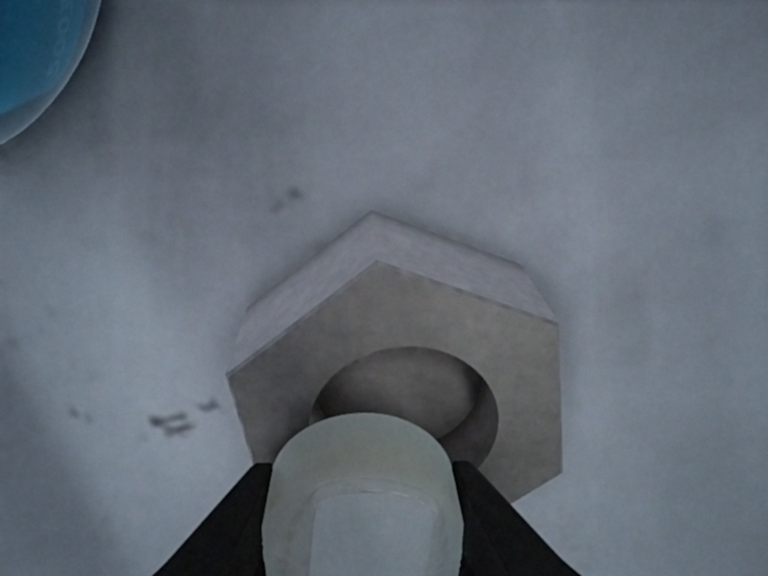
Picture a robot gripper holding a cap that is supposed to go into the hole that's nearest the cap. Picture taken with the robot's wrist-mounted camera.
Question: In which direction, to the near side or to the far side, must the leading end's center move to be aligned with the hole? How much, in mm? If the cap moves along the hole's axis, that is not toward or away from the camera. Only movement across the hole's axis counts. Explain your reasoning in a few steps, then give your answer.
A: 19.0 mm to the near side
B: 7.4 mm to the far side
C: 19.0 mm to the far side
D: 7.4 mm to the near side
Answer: Leading end at (362, 485), hole at (404, 428)
Gap along the axis ≈ 5.1 mm
Pushed straight in, it lands at (361, 465)
Its miss has a component of 32.9 px to the far side
Scale that way ≈ 4.46 px/mm
Offset = 32.9 / 4.46 = 7.4 mm
Final answer: D
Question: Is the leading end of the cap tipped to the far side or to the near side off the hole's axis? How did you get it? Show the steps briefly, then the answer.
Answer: If it were straight, the cap would be seen about 43° from end-on
It's seen about 45° from end-on
Its back end leans 45 - 43 = 2° to the far side, so its leading end points to the near side
Final answer: near side
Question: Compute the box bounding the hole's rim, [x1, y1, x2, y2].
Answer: [309, 346, 498, 500]
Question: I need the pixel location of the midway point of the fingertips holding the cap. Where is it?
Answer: (362, 489)
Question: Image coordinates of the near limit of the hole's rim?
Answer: (399, 346)
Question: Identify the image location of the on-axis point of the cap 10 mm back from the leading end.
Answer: (362, 531)
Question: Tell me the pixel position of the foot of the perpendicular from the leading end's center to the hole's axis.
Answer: (407, 447)
